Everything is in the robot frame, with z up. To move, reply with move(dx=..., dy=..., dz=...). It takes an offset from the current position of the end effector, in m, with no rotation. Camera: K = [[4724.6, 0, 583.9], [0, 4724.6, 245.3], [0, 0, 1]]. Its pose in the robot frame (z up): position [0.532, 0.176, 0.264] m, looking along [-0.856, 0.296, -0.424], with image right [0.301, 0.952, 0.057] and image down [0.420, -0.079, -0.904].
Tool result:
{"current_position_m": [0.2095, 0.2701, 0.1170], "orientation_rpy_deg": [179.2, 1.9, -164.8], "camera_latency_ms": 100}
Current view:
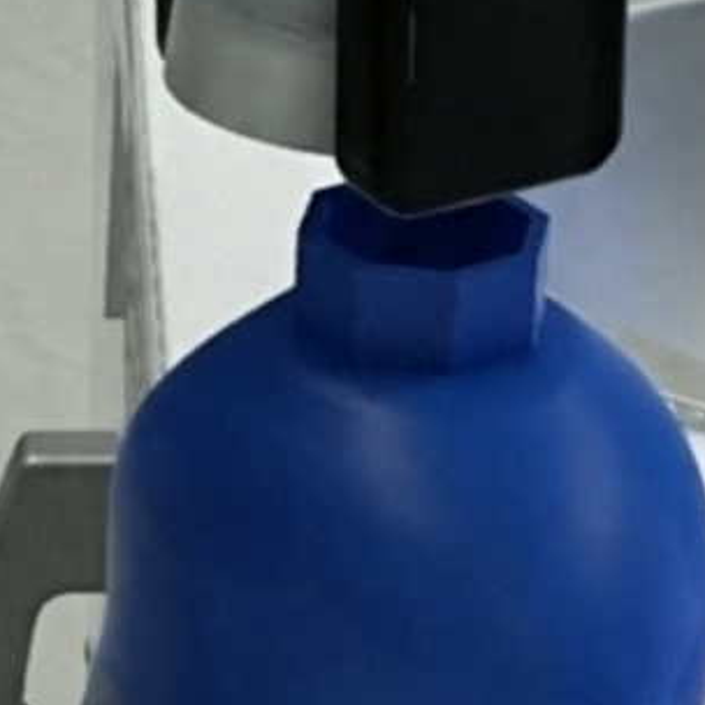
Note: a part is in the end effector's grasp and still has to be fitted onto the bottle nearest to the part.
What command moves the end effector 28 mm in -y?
move(dx=0.0000, dy=-0.0280, dz=0.0000)
